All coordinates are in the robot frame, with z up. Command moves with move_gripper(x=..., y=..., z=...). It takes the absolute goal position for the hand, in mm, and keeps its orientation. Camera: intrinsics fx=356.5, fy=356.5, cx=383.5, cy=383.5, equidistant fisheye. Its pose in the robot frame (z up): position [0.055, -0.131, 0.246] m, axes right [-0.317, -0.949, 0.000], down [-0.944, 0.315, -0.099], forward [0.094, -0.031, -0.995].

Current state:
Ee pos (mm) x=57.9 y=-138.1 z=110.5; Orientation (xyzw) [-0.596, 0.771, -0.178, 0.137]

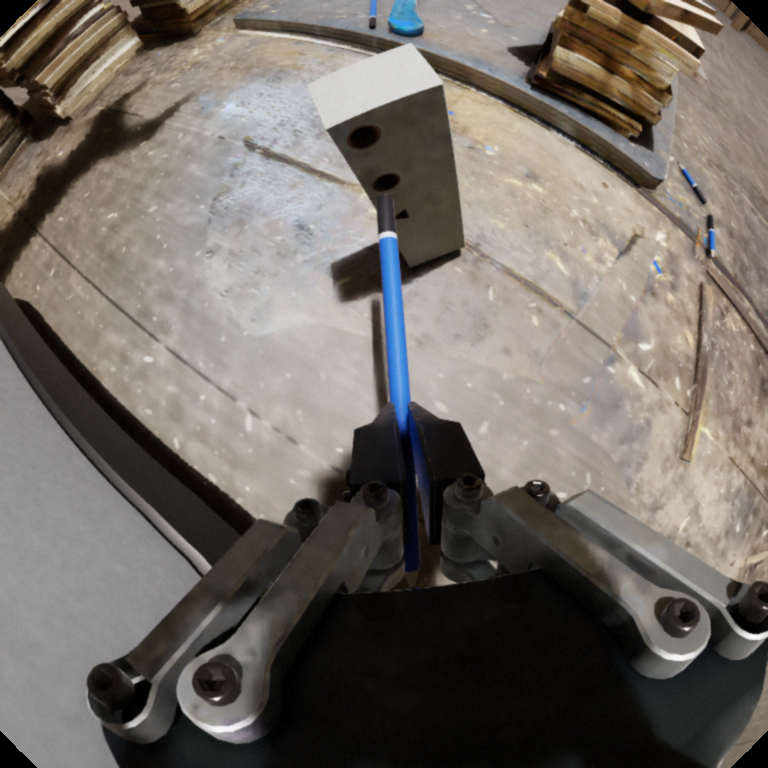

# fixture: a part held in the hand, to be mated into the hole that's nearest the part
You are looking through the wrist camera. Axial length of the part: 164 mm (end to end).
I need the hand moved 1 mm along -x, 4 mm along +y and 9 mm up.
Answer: move_gripper(x=56.9, y=-134.1, z=119.5)
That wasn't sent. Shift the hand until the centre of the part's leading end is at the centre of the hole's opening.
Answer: move_gripper(x=63.5, y=-141.0, z=112.8)
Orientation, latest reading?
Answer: [-0.596, 0.771, -0.178, 0.137]
